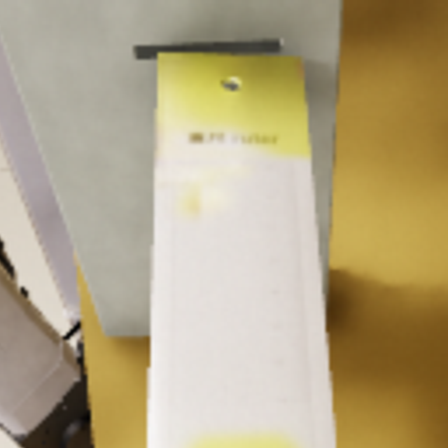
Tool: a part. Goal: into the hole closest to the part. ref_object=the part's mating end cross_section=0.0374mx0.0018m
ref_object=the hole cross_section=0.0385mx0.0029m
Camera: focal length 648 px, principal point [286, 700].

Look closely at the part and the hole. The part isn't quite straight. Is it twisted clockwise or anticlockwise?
clockwise
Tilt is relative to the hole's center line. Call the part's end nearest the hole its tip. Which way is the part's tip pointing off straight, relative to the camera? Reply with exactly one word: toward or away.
away
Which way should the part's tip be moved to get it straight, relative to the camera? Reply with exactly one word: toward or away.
toward
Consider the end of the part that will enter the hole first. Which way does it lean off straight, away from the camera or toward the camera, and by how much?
Away from the camera, 4°
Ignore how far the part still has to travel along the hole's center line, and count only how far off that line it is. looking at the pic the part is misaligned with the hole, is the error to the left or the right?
to the right
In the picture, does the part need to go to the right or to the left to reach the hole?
It needs to go to the left.
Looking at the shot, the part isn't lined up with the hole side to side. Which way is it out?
Right
